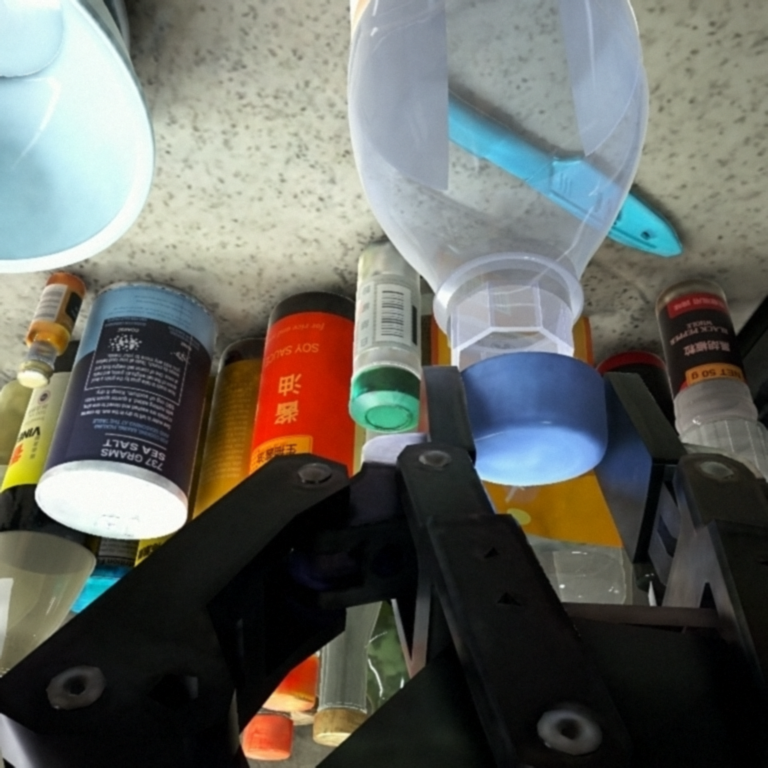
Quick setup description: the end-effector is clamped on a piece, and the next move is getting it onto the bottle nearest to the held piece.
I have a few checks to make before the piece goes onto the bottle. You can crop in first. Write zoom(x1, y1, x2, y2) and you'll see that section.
zoom(360, 220, 650, 510)
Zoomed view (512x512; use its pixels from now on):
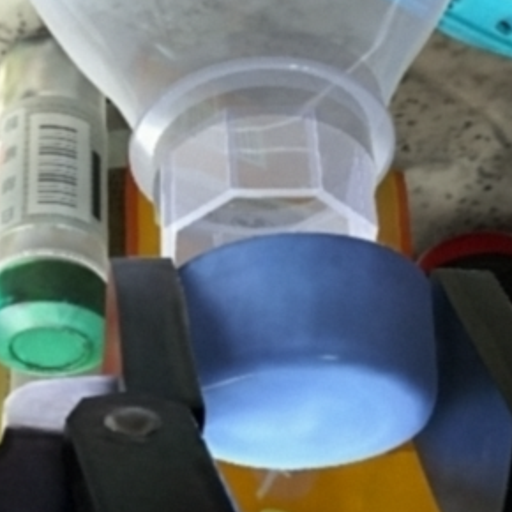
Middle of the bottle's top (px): [267, 255]
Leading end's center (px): [291, 302]
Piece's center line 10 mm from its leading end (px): [296, 378]
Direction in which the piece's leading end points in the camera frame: [0.03, -0.87, 0.50]
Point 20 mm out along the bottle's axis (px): [277, 398]
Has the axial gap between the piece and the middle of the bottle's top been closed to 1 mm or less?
No
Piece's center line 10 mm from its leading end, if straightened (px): [297, 374]
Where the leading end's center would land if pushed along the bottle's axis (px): [288, 262]
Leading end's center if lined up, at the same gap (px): [270, 294]
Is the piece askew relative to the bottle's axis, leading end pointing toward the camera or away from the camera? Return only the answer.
Toward
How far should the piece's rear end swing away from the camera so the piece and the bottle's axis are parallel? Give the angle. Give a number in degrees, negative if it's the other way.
-5
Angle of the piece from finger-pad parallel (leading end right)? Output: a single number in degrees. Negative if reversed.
0
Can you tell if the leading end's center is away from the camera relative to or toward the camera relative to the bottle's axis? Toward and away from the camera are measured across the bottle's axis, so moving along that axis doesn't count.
Away
